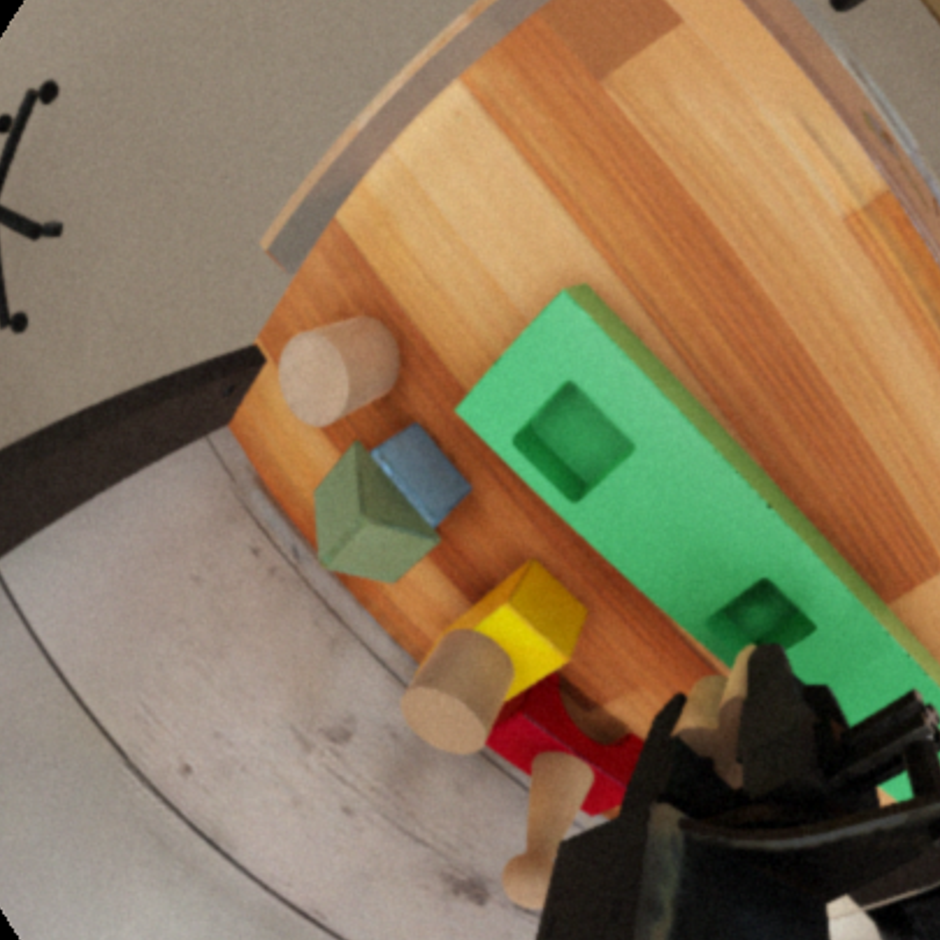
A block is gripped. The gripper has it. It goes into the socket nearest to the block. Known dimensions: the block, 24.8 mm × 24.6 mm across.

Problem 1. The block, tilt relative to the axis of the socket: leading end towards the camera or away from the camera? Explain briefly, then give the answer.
If it were straight, the block would be seen about 44° from end-on
It's seen about 35° from end-on
Its tail end leans 44 - 35 = 9° towards the camera, so its leading end points away from the camera
So: away
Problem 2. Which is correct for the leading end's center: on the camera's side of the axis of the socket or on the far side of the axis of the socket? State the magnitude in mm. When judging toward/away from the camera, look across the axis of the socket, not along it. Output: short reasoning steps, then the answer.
Leading end at [749, 693], socket at [760, 625]
Gap along the axis ≈ 21.4 mm
Pushed straight in, it lands at [749, 646]
Its miss has a component of 20.3 px away from the camera
Scale that way ≈ 2.5 px/mm
Offset = 20.3 / 2.5 = 8.1 mm
So: far side, 8.1 mm
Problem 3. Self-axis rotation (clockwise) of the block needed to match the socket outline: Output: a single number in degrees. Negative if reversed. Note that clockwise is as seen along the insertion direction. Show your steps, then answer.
Across its leading end, its midline runs from [720, 663] to [777, 721]
Matched to the socket, that would run from [721, 663] to [776, 721]
So it's rolled about 2° counterclockwise
So: +2
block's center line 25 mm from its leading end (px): [734, 747]
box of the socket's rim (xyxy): [699, 575, 819, 670]
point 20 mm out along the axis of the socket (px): [761, 668]
